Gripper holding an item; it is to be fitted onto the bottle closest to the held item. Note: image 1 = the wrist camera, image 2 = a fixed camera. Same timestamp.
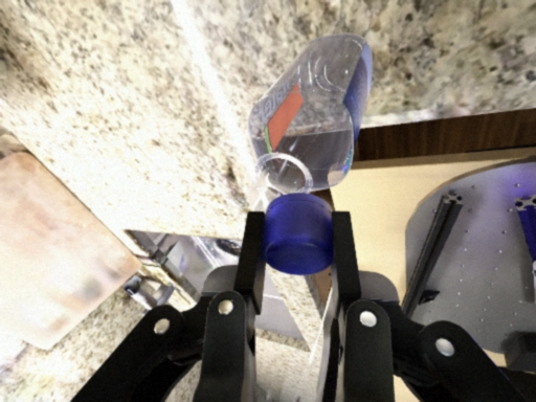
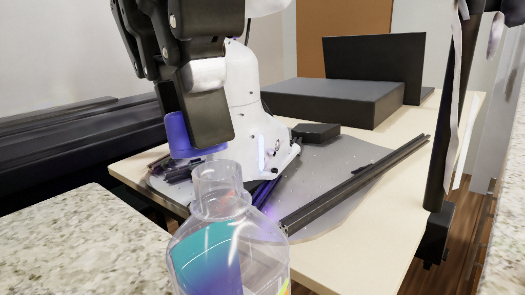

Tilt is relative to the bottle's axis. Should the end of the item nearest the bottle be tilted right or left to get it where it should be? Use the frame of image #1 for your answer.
right
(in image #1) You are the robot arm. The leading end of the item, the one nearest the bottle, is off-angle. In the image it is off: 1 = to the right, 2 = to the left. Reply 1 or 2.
2
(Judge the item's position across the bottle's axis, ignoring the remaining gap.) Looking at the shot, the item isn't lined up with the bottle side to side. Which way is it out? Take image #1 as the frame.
Right
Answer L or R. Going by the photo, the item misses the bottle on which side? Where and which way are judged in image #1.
R
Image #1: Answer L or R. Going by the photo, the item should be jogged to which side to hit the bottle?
L
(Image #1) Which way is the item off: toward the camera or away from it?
Toward the camera, 6 mm.
